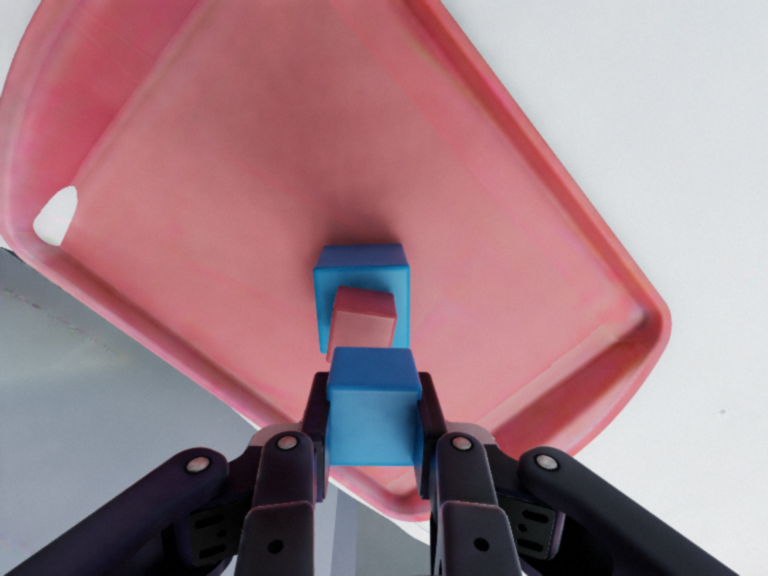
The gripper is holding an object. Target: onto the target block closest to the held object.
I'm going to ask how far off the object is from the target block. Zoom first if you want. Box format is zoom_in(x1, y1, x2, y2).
zoom_in(270, 290, 470, 490)
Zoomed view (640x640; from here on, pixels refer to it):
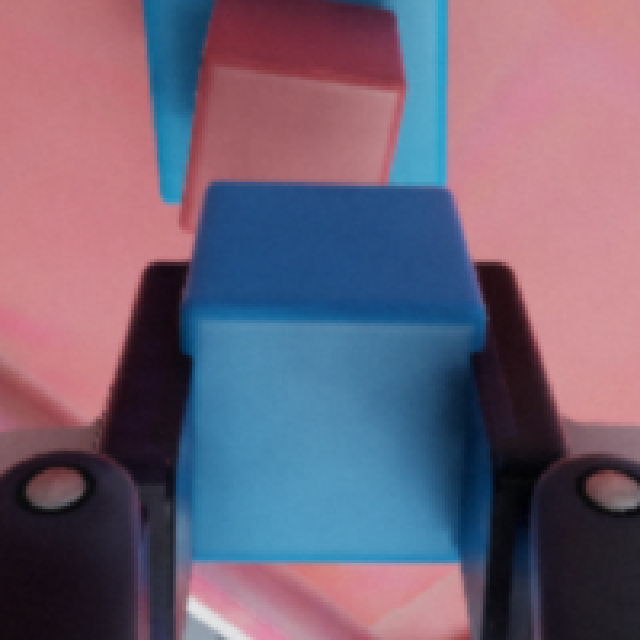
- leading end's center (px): (325, 290)
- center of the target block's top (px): (291, 161)
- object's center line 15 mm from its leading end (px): (327, 361)
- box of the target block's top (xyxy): [176, 54, 410, 261]
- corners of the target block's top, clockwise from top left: (201, 54), (410, 85), (373, 261), (176, 235)
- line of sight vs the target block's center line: 29 degrees
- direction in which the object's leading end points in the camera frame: [-0.04, -0.27, 0.96]
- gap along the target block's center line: 28.9 mm
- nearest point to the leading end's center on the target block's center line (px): (285, 279)
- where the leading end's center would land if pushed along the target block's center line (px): (324, 171)
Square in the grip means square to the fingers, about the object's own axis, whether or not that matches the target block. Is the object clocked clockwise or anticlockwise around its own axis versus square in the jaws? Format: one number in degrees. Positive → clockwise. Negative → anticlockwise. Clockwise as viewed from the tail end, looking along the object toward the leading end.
1
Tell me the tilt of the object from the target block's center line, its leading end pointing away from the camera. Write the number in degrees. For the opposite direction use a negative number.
5
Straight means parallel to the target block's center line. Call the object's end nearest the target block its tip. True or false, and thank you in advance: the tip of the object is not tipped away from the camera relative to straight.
False
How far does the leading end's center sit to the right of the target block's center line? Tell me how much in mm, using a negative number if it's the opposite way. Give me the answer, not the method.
4.8
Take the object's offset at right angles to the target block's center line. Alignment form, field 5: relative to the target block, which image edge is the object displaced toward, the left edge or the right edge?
Right edge
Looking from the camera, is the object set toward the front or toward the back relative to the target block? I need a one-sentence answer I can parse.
It is set toward the back.
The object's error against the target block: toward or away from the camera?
Away
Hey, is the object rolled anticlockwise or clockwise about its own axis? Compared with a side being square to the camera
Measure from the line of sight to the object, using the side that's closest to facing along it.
clockwise
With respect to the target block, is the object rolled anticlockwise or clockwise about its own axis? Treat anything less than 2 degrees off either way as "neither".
anticlockwise
